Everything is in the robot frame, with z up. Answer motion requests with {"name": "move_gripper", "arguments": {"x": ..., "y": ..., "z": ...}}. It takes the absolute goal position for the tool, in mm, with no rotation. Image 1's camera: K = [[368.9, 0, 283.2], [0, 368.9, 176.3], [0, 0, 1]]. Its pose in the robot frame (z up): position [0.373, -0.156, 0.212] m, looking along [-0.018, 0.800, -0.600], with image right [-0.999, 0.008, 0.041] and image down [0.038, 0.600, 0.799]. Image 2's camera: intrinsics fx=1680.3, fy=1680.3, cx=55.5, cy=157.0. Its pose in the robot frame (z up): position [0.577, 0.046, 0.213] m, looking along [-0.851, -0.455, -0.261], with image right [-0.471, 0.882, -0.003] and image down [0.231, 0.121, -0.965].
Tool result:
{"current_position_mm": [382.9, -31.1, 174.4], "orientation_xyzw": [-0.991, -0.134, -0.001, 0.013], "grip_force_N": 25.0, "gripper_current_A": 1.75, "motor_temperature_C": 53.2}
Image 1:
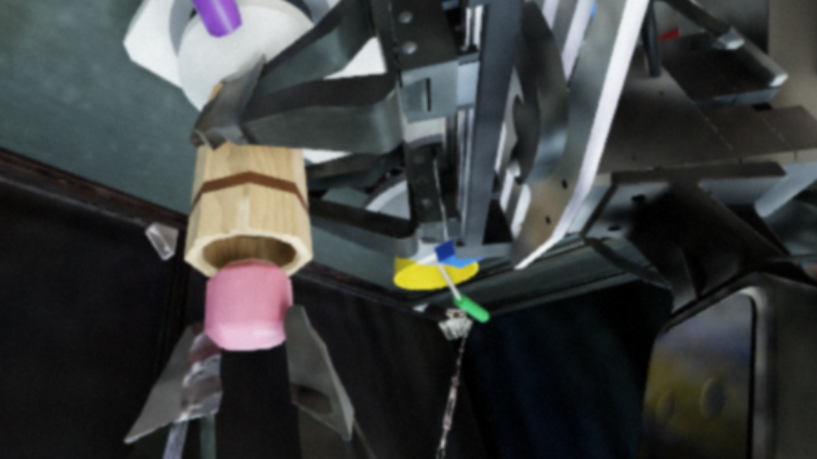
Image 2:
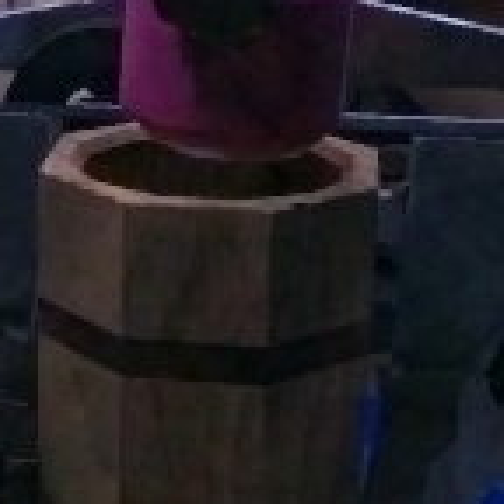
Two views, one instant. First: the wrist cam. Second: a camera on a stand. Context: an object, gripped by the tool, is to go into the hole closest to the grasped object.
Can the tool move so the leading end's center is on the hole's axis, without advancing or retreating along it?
{"name": "move_gripper", "arguments": {"x": 382.9, "y": -33.1, "z": 174.4}}
